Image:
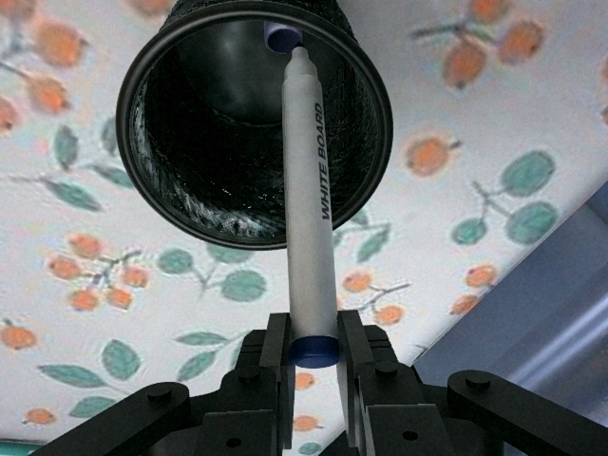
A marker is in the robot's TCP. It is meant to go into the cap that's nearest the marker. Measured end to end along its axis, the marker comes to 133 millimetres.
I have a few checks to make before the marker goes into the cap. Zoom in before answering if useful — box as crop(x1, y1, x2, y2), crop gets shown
crop(220, 0, 350, 130)
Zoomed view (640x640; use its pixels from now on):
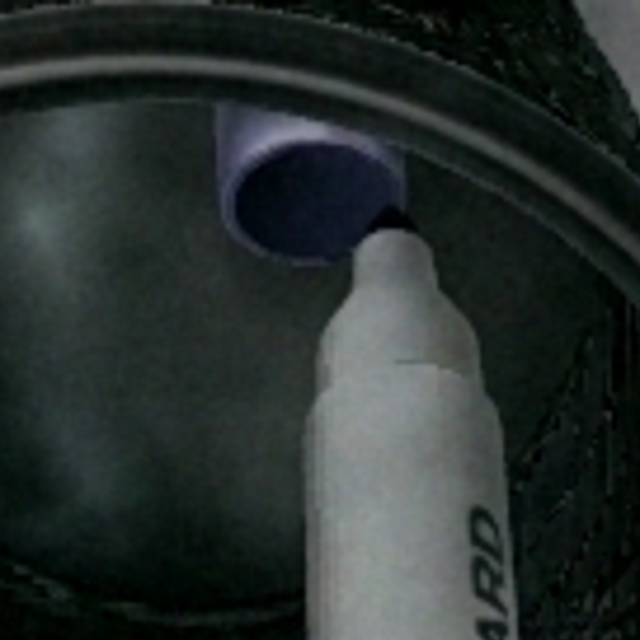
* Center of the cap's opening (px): (313, 205)
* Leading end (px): (390, 212)
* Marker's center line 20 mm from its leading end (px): (399, 381)
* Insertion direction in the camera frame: [-0.07, -0.94, 0.34]
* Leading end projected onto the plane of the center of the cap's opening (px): (387, 175)
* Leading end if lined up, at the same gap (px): (316, 241)
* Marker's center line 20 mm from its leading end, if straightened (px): (406, 413)

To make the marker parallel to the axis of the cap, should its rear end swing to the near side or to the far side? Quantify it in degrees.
11° to the far side

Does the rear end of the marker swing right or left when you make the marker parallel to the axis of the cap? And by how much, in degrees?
1° right

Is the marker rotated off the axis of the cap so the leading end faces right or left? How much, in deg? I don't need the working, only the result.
1° right

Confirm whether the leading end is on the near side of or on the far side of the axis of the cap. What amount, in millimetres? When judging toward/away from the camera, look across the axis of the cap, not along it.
3 mm to the near side
